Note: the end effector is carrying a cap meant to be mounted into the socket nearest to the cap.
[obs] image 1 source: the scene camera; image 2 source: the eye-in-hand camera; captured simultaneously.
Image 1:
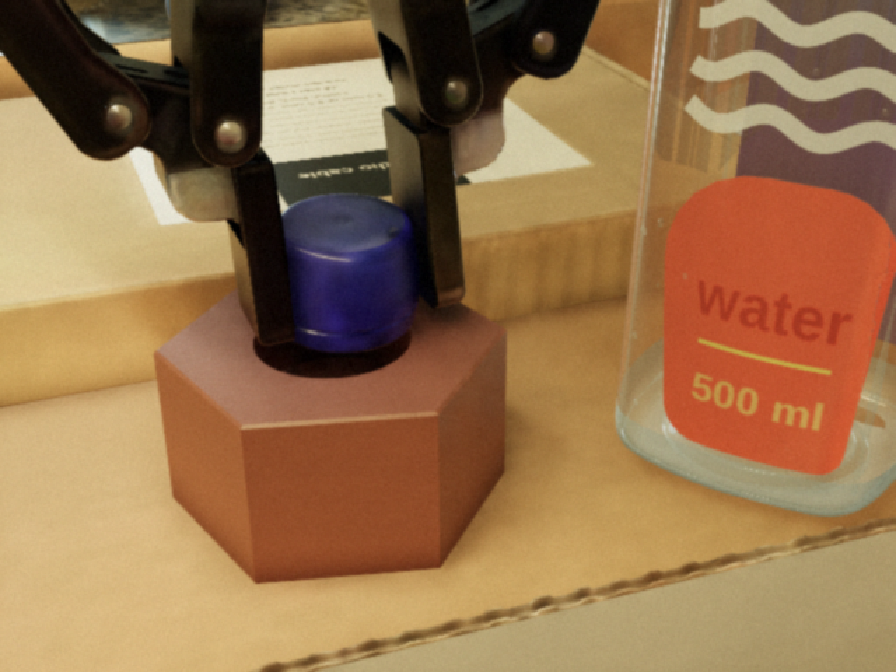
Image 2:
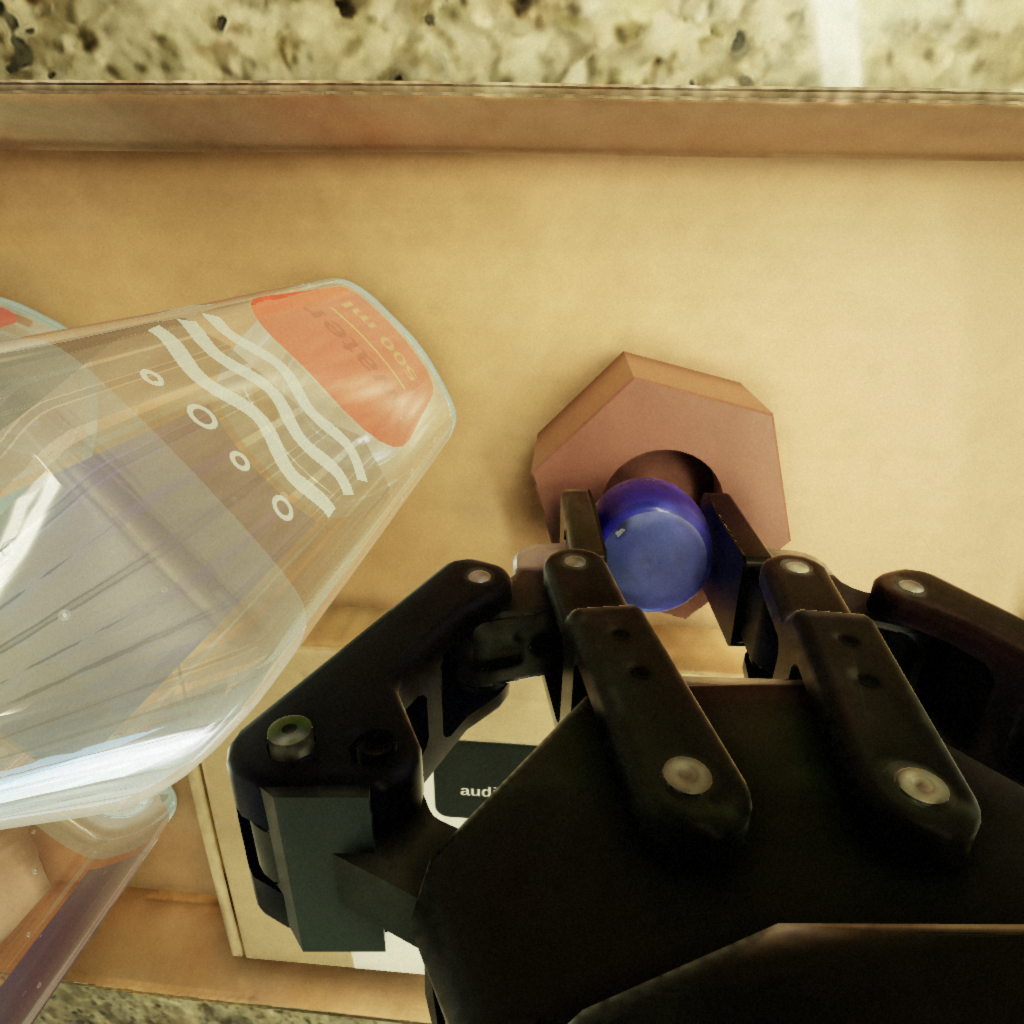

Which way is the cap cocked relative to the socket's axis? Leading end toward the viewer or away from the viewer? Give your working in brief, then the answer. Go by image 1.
If it were straight, the cap would be seen about 63° from end-on
It's seen about 58° from end-on
Its back end leans 63 - 58 = 5° toward the viewer, so its leading end points away from the viewer
=> Away

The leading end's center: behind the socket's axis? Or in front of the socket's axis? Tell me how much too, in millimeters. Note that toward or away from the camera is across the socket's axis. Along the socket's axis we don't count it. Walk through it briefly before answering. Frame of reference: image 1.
Image 1: leading end at (345, 314), socket at (332, 338)
Image 2: leading end at (643, 529), socket at (661, 507)
Let g be the gap along the axis, d the offset away from image 1's camera, and s the offset to the right in image 1
s ≈ 2.8 mm
In image 1 it looks 4.8 mm out along the axis: 0.88 g + 0.47 d = 4.8
In image 2 it looks -6.3 mm across the axis (right is positive): -0.59 d - 0.81 s = -6.3
Solving: g = 1.8 mm, d = 6.8 mm
=> Behind, 6.8 mm

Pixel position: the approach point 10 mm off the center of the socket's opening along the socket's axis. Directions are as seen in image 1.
(330, 294)

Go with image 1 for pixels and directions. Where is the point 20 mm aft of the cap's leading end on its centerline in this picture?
(342, 229)

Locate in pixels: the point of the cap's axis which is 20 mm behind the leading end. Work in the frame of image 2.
(652, 558)

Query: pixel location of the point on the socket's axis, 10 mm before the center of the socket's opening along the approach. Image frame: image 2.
(666, 523)

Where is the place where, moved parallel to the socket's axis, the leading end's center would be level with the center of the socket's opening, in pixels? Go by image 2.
(642, 527)

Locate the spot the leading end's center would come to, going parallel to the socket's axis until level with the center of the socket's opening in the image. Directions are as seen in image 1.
(345, 322)

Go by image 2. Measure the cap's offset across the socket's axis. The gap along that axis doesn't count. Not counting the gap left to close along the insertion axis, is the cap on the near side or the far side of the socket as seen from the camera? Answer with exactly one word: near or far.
far

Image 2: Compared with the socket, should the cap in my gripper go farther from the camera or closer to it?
It should go closer to the camera.
